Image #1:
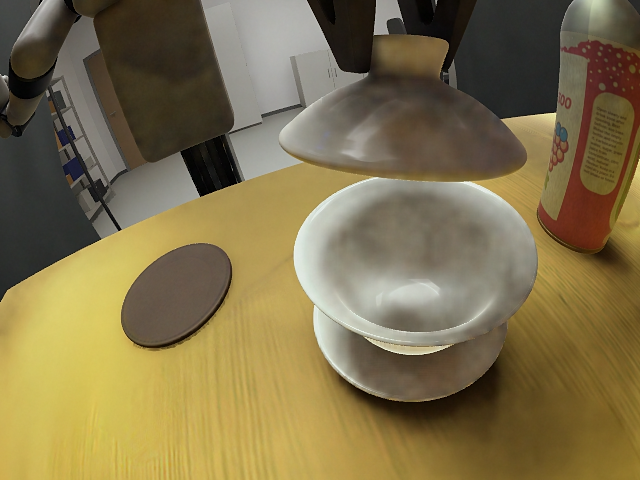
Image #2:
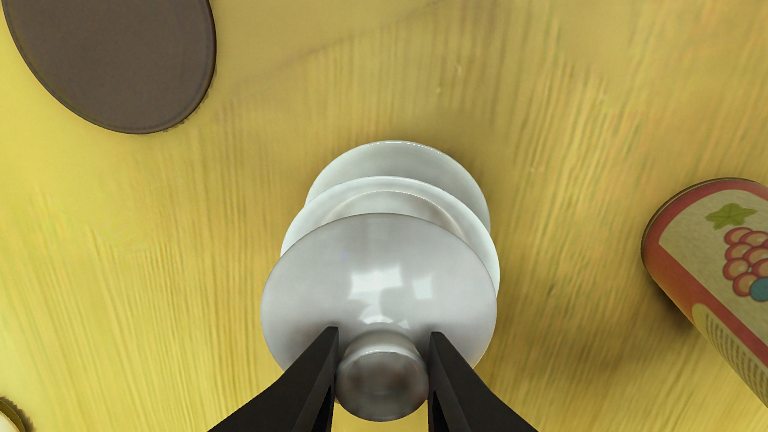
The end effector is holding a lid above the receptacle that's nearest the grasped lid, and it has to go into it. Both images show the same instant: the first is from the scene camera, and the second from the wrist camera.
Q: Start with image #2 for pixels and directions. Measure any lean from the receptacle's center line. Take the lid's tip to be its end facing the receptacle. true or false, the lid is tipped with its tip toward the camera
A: false

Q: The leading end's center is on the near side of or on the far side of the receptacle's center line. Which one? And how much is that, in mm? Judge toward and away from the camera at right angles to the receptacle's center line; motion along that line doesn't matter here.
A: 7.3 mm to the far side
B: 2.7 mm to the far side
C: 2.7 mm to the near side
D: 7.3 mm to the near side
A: D

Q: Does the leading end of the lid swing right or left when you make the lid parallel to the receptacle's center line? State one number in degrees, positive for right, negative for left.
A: 7

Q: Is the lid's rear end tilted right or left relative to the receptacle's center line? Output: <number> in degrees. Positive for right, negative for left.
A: 7

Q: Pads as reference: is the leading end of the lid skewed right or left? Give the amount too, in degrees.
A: left, 3°
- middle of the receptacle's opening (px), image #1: [416, 230]
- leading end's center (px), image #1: [403, 132]
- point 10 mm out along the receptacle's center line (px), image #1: [417, 207]
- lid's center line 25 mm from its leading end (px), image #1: [403, 50]
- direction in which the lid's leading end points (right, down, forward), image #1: [0.08, 0.80, 0.59]
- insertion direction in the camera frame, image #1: [0.19, 0.76, 0.63]
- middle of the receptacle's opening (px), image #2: [386, 280]
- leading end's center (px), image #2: [379, 318]
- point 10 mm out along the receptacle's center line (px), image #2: [384, 294]
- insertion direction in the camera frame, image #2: [0.09, -0.41, 0.91]
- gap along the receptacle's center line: 33.3 mm
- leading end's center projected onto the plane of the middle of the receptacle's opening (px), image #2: [387, 264]
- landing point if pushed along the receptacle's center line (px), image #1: [406, 219]

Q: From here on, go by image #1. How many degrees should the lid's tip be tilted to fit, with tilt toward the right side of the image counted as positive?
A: 5°

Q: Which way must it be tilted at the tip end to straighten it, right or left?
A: right

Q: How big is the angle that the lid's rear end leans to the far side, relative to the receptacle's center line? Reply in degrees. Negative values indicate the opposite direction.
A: 5

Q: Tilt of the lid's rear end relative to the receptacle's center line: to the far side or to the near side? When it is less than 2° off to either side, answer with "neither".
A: far side
